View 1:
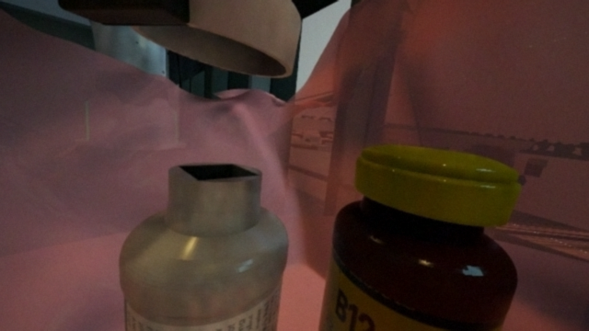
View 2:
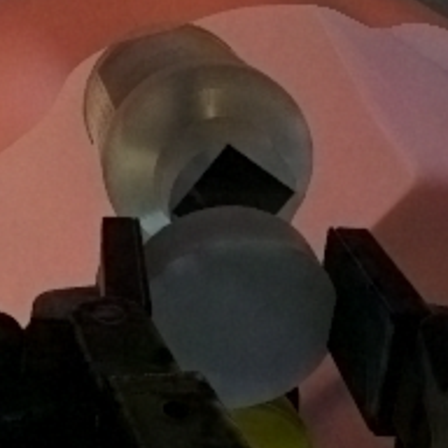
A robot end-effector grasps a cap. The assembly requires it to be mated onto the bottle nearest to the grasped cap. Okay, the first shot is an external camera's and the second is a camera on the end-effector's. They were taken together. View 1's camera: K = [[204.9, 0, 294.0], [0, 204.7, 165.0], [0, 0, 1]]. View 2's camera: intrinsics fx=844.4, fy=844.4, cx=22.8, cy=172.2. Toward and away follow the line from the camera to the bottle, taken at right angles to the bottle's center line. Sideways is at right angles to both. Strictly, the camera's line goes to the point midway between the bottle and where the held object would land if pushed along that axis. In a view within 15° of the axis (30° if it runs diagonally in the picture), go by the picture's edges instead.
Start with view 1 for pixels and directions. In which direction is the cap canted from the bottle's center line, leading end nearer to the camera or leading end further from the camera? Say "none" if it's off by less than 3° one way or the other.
further

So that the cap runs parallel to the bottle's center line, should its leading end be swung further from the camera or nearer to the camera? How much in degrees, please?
nearer, 4°

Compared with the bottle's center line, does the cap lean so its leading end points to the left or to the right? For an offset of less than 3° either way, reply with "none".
left

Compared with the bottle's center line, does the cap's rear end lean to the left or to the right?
right

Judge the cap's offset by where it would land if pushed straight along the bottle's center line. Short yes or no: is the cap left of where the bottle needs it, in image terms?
Yes

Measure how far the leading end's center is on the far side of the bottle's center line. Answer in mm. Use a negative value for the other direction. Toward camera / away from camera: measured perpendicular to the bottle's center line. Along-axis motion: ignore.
-12.2

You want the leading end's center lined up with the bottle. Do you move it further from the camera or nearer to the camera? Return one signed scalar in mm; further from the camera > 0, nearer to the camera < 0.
+12.2
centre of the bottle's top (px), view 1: x=219, y=170
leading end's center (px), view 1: x=221, y=56
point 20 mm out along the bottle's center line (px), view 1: x=221, y=112
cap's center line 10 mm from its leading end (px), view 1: x=226, y=15
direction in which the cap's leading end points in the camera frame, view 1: [-0.20, 0.96, 0.21]
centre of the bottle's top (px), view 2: x=233, y=202
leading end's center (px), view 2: x=220, y=292
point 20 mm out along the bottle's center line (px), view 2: x=257, y=237
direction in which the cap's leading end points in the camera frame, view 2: [0.00, -0.43, 0.90]
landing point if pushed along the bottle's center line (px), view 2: x=185, y=224
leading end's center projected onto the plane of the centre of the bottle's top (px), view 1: x=215, y=179

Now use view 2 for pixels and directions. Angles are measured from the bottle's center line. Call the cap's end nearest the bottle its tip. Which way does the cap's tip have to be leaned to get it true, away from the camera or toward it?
Away

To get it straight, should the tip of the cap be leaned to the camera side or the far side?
Lean it 4° to the far side.
